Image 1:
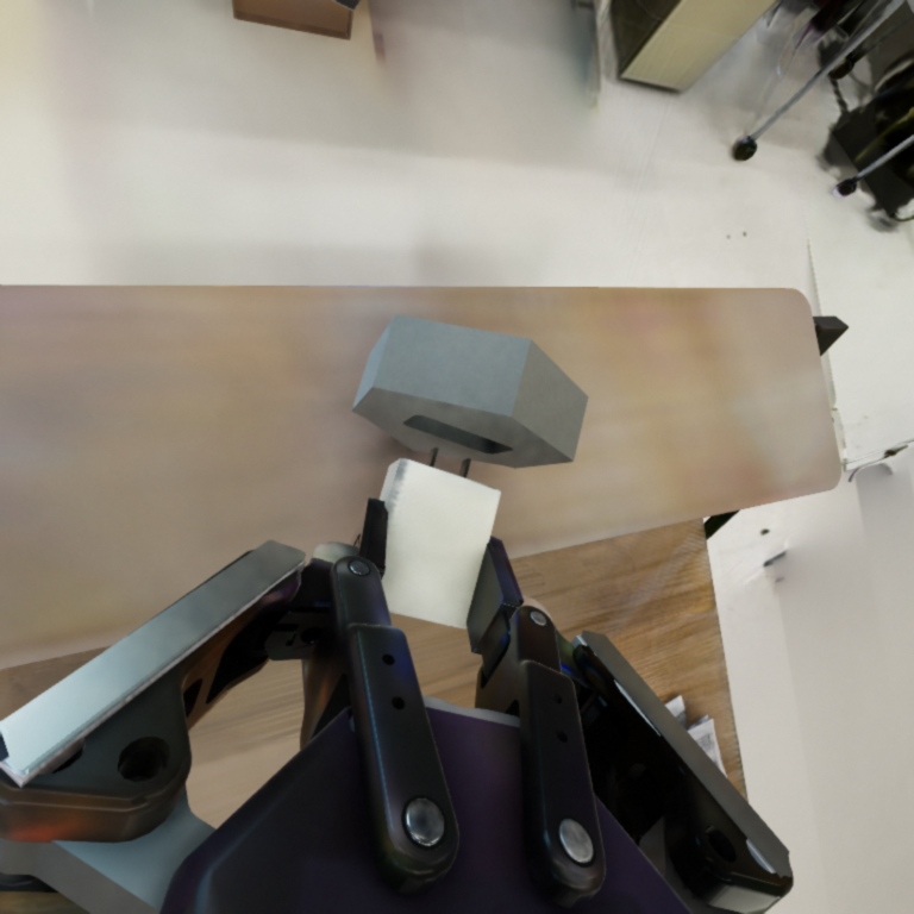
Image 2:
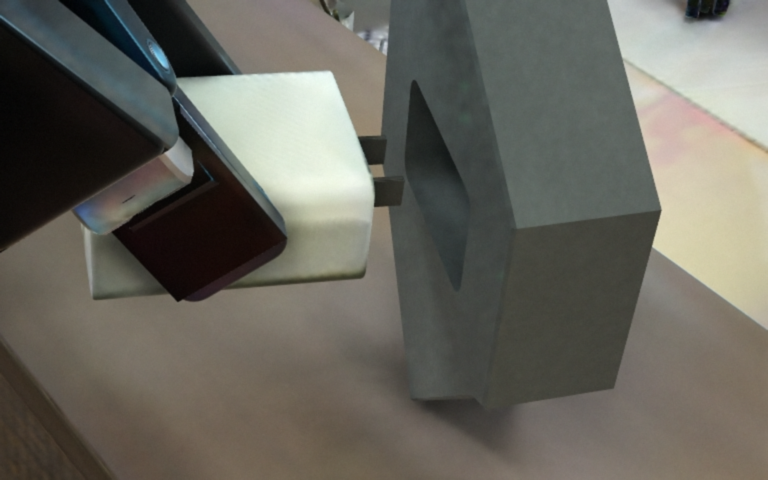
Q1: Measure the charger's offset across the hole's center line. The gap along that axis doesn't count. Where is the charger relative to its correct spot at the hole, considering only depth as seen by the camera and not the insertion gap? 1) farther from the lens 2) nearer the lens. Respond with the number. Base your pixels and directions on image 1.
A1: 2

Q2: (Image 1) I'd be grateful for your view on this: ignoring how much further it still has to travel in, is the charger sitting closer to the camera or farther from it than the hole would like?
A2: closer

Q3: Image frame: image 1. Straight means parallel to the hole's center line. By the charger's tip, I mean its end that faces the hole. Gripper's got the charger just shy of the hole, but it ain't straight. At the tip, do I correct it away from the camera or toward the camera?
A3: Toward

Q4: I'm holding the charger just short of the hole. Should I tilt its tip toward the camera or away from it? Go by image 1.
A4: Toward the camera.
